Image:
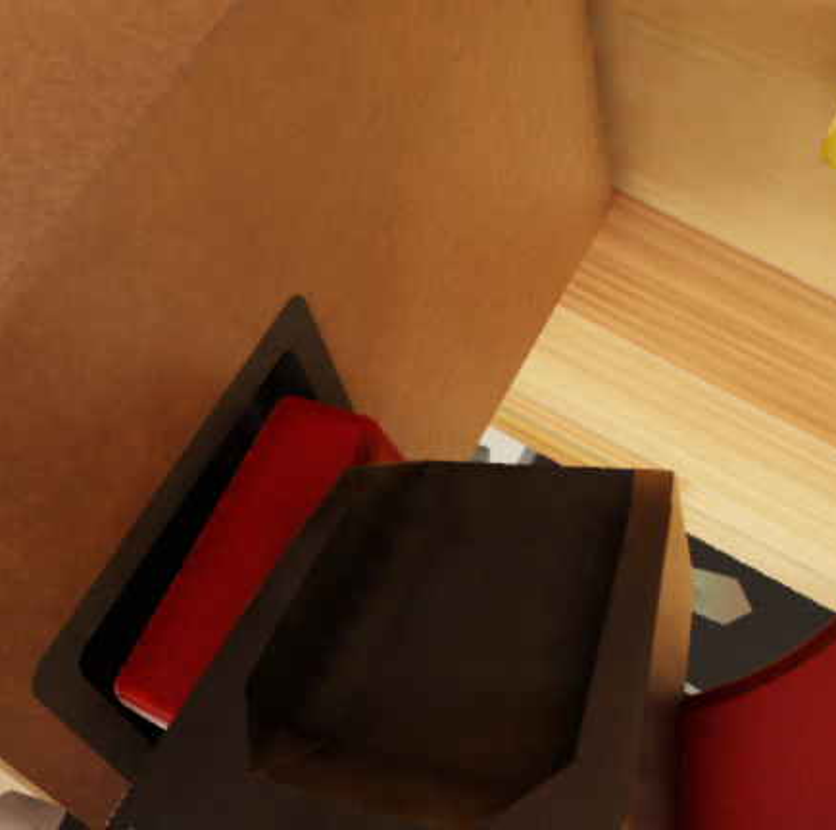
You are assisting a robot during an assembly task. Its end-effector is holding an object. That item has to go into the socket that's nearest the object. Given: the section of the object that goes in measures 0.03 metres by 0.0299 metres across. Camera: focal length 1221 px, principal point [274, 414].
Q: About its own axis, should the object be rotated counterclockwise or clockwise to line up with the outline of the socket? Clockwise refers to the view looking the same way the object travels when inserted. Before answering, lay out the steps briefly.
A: Across its leading end, its midline runs from [191, 746] to [346, 466]
Matched to the socket, that would run from [182, 739] to [353, 476]
So it's rolled about 7° counterclockwise
Answer: clockwise
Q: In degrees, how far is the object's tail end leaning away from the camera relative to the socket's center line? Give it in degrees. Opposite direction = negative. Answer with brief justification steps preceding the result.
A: If it were straight, the object would be seen about 61° from end-on
It's seen about 55° from end-on
Its tail end leans 61 - 55 = 6° closer to the camera, so its leading end points farther from the camera
Answer: -6
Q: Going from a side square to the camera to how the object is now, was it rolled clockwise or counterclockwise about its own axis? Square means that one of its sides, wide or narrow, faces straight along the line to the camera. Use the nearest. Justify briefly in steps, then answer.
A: Across its leading end, its midline runs from [191, 746] to [346, 466]
Square to the camera, that would run from [208, 753] to [333, 455]
So it's rolled about 11° clockwise
Answer: clockwise
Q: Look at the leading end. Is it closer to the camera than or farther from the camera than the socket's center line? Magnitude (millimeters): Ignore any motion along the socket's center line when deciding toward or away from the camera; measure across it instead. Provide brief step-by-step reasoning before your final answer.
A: Leading end at [271, 601], socket at [252, 589]
Gap along the axis ≈ 2.7 mm
Pushed straight in, it lands at [249, 591]
Its miss has a component of 2.2 px closer to the camera
Scale that way ≈ 5.32 px/mm
Offset = 2.2 / 5.32 = 0.4 mm
Answer: closer, 0.4 mm
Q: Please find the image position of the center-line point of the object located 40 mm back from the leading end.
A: [684, 778]
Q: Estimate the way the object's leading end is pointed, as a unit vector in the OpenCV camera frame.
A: [-0.76, -0.23, 0.61]
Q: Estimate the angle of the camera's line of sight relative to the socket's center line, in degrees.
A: 60°
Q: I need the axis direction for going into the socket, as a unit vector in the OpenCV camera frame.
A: [-0.81, -0.26, 0.53]
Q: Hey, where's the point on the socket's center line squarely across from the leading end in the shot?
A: [275, 598]
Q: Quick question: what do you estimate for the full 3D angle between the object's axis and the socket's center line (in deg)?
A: 6°
